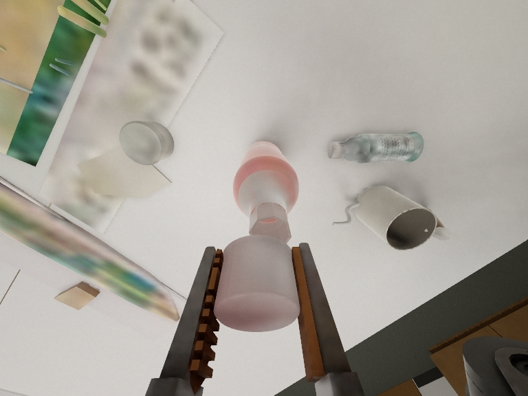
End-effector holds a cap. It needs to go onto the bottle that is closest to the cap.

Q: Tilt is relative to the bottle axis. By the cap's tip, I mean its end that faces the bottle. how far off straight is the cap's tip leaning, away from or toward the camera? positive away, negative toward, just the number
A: -12°
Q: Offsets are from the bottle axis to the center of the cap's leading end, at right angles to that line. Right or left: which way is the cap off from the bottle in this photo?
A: It's off to the left.
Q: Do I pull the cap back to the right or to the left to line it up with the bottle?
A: right
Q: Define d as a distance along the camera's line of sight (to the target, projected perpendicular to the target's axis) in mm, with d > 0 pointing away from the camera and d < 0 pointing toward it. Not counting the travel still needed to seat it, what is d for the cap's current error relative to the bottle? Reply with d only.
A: -2
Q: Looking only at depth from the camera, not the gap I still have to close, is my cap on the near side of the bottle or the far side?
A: It's on the near side.
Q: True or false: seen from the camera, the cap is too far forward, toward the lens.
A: True
